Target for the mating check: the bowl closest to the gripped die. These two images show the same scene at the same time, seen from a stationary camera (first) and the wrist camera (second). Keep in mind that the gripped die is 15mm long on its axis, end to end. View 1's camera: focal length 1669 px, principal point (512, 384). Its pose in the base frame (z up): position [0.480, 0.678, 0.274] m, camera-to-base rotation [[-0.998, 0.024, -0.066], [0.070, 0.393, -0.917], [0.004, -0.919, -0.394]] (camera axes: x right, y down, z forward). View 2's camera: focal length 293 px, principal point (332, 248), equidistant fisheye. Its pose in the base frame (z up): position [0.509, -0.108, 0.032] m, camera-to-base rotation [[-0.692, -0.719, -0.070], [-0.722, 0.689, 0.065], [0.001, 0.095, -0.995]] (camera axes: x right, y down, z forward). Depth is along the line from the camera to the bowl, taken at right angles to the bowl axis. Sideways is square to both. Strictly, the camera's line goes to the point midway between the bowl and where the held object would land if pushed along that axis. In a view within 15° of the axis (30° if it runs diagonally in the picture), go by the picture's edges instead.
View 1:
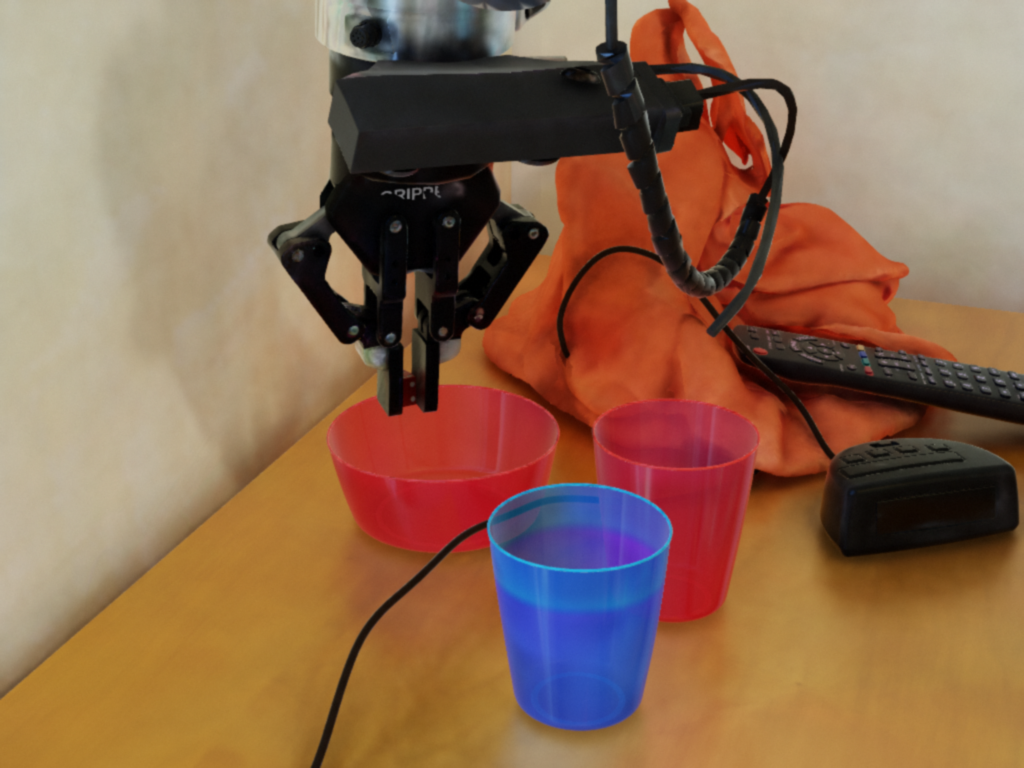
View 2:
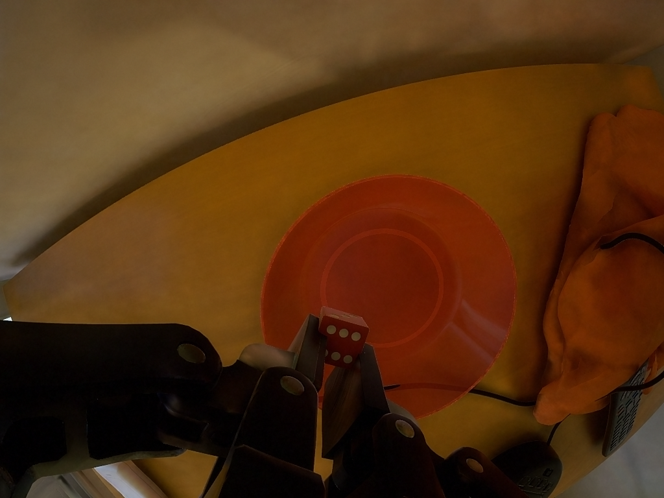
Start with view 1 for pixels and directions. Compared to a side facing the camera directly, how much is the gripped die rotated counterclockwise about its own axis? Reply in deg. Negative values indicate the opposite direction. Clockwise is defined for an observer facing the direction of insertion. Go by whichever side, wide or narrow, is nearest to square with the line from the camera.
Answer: +28

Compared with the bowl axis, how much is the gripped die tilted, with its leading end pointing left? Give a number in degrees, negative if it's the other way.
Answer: -1

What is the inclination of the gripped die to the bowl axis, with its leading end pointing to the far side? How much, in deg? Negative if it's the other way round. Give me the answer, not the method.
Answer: -6

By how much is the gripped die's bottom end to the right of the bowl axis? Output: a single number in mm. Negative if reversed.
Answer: -21.3

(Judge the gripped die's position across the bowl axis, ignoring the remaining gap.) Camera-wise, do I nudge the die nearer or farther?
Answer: farther

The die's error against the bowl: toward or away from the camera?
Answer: Toward

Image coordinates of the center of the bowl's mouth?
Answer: (442, 432)

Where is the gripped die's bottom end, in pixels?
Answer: (400, 403)

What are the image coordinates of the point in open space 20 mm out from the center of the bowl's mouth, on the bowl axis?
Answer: (442, 396)

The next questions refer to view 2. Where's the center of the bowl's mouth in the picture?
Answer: (399, 314)

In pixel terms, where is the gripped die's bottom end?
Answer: (336, 330)

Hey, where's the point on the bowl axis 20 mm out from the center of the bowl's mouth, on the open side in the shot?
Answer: (411, 330)

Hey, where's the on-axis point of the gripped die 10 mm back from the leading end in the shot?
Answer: (338, 340)

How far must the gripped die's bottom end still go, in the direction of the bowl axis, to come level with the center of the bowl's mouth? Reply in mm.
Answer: 25.2 mm

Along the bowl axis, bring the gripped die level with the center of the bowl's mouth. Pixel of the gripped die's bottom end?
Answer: (335, 309)

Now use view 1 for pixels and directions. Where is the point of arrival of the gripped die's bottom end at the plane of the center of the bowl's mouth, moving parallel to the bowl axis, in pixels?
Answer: (401, 448)

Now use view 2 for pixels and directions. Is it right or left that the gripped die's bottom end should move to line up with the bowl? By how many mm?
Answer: 24.9 mm right

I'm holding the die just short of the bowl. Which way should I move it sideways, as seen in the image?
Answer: Right.
